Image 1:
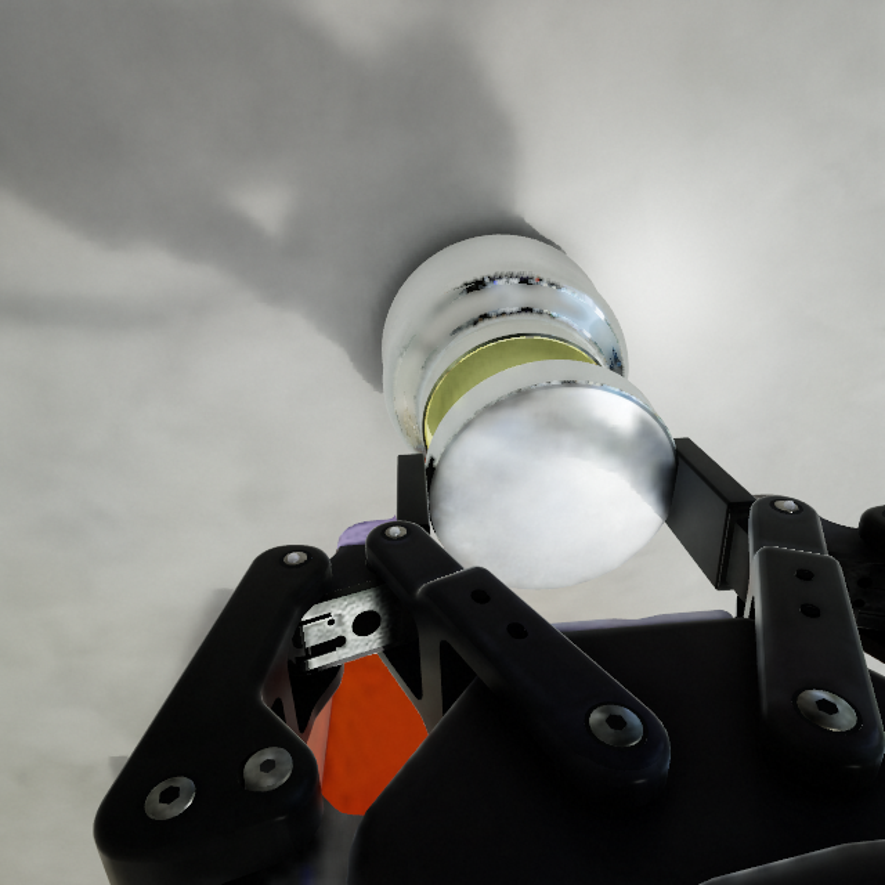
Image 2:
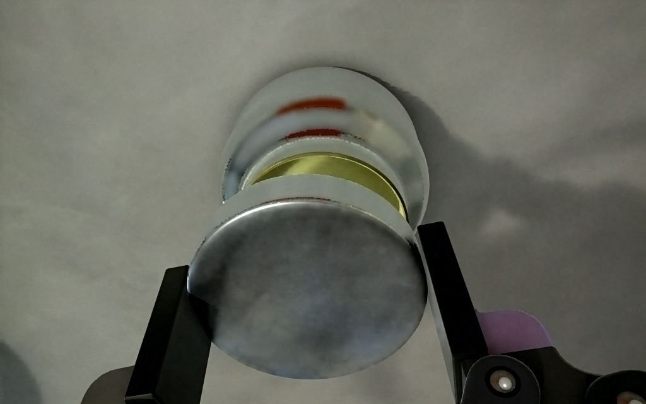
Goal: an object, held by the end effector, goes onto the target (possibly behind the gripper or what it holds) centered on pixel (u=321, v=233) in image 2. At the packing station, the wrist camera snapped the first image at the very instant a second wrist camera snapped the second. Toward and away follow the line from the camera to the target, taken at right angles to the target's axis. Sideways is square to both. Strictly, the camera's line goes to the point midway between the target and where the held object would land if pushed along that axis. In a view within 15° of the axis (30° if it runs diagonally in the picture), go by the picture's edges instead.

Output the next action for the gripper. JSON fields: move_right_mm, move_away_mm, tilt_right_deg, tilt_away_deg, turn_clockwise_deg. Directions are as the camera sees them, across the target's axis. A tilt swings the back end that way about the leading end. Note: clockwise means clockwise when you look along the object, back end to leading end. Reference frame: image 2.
{"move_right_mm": 3.2, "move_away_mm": 0.5, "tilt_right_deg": 0, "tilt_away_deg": -1, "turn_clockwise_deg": 0}
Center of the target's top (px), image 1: [520, 426]
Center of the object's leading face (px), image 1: [544, 469]
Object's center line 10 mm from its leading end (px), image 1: [552, 491]
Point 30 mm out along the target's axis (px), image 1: [540, 486]
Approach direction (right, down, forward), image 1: [-0.07, -0.53, 0.85]
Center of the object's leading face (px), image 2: [308, 271]
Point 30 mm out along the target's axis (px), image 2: [319, 295]
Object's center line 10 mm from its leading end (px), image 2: [307, 295]
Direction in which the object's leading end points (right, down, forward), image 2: [0.01, -0.51, 0.86]
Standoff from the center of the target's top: 21 mm
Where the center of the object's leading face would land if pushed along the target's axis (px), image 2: [311, 231]
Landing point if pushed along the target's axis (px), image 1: [529, 429]
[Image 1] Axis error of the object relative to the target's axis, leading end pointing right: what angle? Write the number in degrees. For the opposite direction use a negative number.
0
